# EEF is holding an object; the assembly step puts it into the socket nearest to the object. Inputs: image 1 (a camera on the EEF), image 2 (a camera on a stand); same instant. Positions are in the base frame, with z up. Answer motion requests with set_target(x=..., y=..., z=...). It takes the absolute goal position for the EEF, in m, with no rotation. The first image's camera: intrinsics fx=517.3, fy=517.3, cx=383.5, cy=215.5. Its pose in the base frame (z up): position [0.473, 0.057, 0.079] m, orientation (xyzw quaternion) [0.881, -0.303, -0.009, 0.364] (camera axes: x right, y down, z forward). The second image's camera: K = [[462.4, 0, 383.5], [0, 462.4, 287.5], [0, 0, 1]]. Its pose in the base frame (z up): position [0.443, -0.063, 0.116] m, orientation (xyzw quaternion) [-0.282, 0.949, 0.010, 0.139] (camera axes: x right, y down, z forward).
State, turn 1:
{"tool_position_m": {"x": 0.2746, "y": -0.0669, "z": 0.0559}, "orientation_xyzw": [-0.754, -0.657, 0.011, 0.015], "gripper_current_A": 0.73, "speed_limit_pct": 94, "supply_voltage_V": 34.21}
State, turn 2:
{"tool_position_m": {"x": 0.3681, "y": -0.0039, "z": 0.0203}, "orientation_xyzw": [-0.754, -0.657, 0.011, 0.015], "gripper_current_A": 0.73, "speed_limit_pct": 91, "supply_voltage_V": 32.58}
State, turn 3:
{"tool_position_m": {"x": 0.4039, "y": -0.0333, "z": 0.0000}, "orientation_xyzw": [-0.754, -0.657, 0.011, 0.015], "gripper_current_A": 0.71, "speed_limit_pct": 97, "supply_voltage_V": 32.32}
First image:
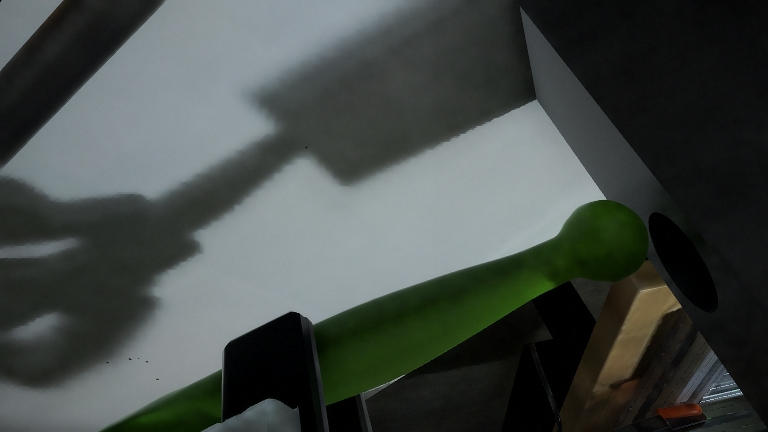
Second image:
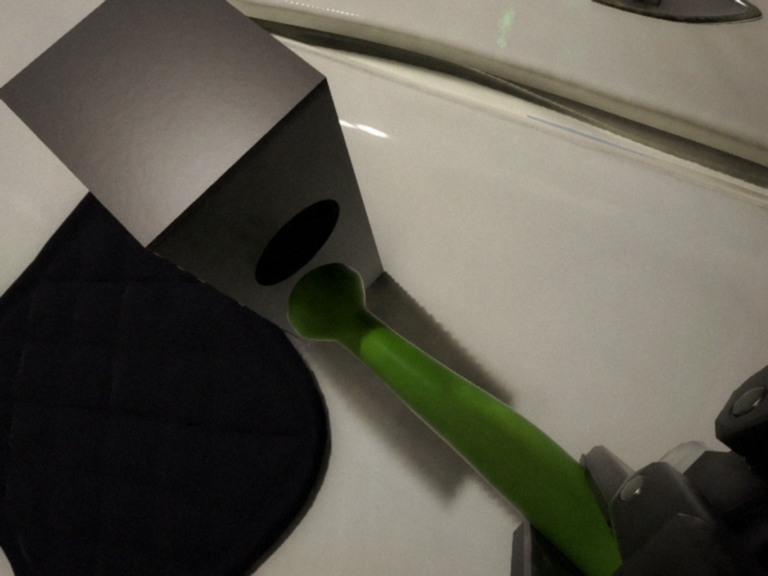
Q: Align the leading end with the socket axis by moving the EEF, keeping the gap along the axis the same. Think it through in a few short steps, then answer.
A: Now at {"x": 0.4039, "y": -0.0333, "z": 0.0000}
Move by {"x": -0.0010, "y": -0.0075, "z": 0.0068}
x: 0.4039 - 0.0010 = 0.4029
y: -0.0333 - 0.0075 = -0.0408
z: 0.0000 + 0.0068 = 0.0068
Answer: set_target(x=0.4029, y=-0.0408, z=0.0068)
